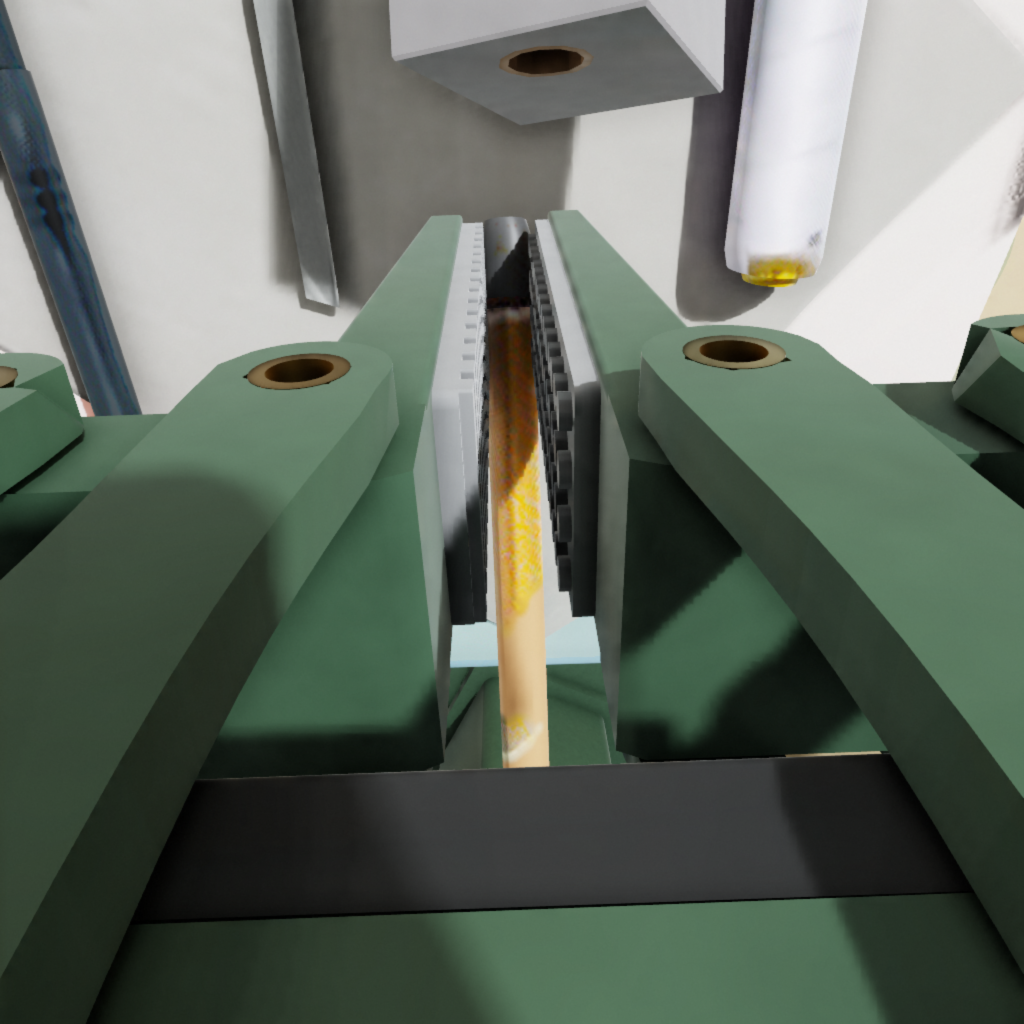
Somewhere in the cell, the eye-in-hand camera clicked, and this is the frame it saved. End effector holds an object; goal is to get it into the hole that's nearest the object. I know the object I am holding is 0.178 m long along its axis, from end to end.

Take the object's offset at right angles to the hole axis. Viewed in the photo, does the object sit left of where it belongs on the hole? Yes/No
Yes
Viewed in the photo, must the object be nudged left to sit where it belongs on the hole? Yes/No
No
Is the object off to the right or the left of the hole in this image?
The left
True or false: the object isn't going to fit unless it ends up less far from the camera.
False
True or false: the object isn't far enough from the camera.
True
